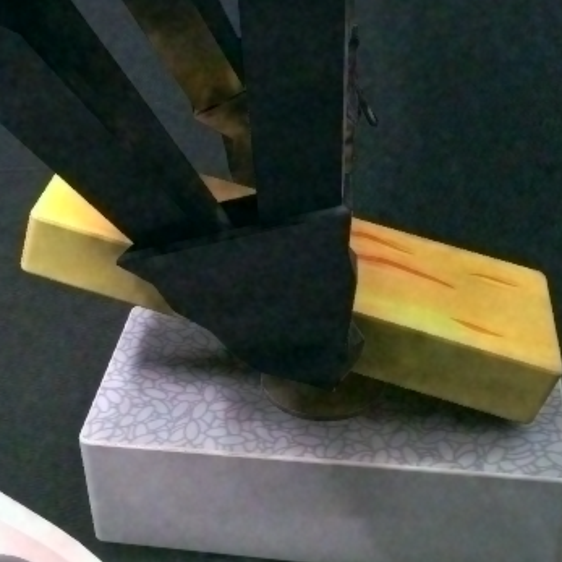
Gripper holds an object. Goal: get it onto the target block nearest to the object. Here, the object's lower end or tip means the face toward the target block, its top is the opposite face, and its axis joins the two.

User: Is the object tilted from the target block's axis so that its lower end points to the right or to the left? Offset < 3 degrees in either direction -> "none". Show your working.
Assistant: Lower end at (277, 300)
10 mm back along its center line: (296, 247)
If it were straight, that would be at (275, 244)
The difference has a component of 20.3 px to the right
At about 6.92 px/mm, that's 20.3 / 6.92 = 2.9 mm
Its top leans asin(2.9 / 10) = 17° that way, so its lower end points to the left
=> left

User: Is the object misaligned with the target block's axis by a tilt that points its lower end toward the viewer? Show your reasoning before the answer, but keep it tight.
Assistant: If it were straight, the object would be seen about 56° from end-on
It's seen about 55° from end-on
Its top leans 56 - 55 = 1° toward the viewer, so its lower end points away from the viewer
=> no

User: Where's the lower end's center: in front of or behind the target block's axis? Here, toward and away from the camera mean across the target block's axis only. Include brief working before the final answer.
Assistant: Lower end at (277, 300), target block at (322, 374)
Gap along the axis ≈ 11.9 mm
Pushed straight on, it lands at (280, 363)
Its miss has a component of 11.1 px away from the viewer
Scale that way ≈ 3.97 px/mm
Offset = 11.1 / 3.97 = 2.8 mm
=> behind

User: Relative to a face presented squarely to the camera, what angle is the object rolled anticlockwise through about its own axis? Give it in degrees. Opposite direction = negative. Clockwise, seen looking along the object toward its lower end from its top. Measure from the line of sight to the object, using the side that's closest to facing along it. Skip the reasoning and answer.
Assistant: 4
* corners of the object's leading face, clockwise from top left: (66, 191), (517, 324), (531, 431), (16, 274)
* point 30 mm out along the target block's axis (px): (320, 203)
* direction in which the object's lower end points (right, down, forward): [-0.18, 0.80, 0.56]
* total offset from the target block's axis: 7.0 mm
